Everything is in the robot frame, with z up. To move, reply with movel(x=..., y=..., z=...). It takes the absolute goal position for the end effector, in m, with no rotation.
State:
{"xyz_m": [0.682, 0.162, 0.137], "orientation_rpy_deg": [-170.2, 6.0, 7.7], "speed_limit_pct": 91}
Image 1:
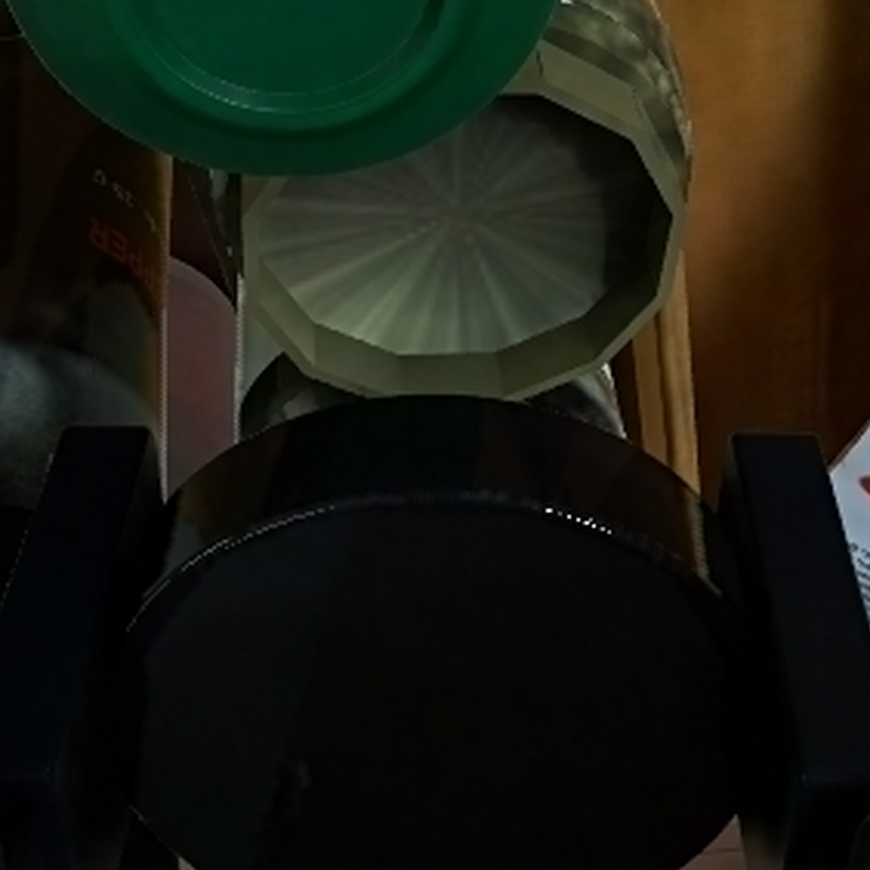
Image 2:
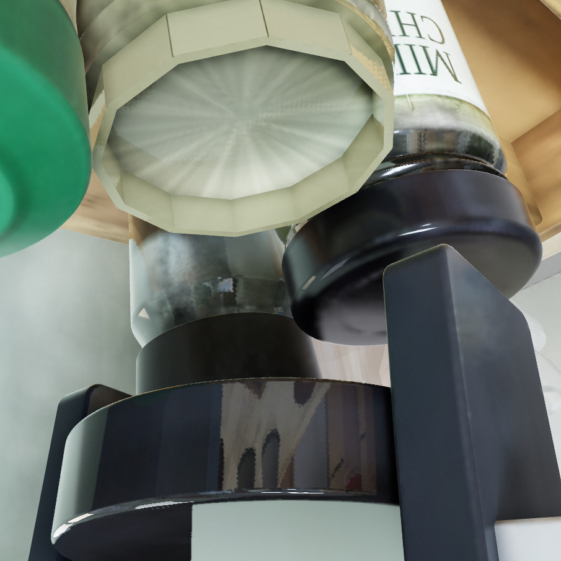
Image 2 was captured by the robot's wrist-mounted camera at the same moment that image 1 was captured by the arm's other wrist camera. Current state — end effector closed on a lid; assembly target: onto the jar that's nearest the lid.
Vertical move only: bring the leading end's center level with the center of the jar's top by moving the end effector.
movel(x=0.682, y=0.162, z=0.095)
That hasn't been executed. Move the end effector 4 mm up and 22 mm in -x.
movel(x=0.660, y=0.162, z=0.141)
